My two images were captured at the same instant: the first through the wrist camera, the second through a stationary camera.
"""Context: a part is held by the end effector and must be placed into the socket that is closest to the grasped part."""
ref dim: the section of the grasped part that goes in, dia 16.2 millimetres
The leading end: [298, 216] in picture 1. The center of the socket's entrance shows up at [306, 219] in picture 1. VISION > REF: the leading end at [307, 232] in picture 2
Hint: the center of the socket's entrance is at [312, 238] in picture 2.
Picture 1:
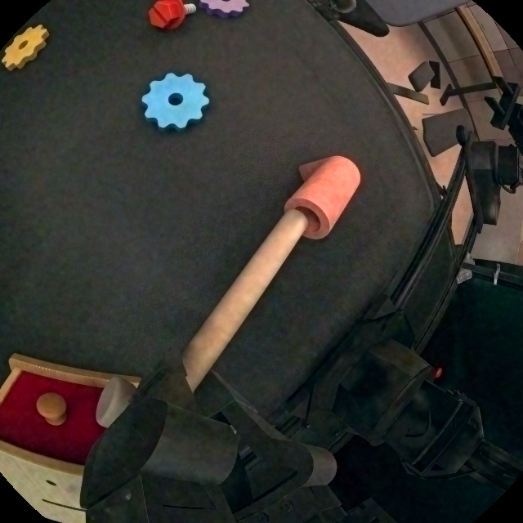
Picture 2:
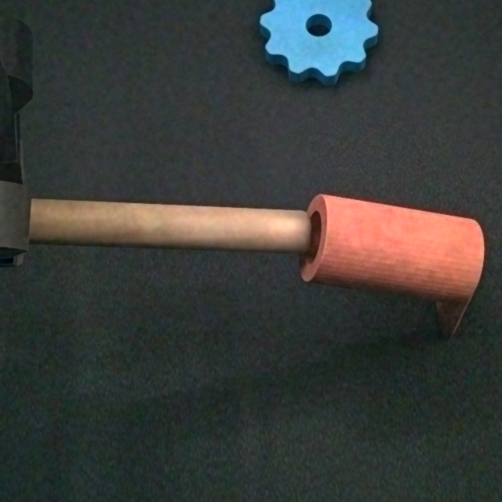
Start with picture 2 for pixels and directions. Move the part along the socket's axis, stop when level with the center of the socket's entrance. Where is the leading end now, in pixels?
[309, 232]

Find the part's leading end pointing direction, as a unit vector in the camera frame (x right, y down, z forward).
[0.98, 0.02, 0.22]

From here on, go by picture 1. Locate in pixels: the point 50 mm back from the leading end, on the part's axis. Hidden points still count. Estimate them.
[253, 282]

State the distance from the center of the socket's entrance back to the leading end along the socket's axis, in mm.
1 mm

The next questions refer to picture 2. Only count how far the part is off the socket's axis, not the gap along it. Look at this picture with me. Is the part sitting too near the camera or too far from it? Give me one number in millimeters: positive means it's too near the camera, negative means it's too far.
-5 mm

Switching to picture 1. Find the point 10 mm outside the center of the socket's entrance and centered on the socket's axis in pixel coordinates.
[298, 229]

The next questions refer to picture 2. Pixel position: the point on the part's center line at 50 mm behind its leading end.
[171, 228]

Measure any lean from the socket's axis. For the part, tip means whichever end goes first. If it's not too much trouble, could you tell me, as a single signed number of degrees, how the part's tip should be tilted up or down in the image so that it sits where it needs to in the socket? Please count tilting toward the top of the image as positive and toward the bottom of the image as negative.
-7°

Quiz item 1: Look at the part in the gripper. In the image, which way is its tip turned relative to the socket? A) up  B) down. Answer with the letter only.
A

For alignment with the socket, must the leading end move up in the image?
no

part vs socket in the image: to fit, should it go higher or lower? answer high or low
low

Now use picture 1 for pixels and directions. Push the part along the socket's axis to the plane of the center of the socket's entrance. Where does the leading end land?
[298, 216]

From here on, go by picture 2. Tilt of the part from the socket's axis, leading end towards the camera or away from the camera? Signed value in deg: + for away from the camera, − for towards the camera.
-1

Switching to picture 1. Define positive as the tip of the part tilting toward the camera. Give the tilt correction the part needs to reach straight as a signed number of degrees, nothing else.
-6

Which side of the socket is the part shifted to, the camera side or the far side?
The far side, 2 mm.

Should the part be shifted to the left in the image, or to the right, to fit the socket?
It should be shifted to the right.
